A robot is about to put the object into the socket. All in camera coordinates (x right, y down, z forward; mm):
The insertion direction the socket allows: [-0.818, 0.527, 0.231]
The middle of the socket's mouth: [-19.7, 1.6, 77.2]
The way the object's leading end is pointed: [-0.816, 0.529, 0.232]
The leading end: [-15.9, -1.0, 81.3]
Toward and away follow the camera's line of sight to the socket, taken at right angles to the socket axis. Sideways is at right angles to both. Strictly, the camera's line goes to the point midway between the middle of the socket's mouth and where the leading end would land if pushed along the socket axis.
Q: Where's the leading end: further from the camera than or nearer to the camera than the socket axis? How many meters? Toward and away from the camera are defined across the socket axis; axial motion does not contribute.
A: further, 0.0050 m

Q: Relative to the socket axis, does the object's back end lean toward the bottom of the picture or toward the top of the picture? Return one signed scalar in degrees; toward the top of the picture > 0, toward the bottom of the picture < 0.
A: 0

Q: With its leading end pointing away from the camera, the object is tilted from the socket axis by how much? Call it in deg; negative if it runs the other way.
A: 0
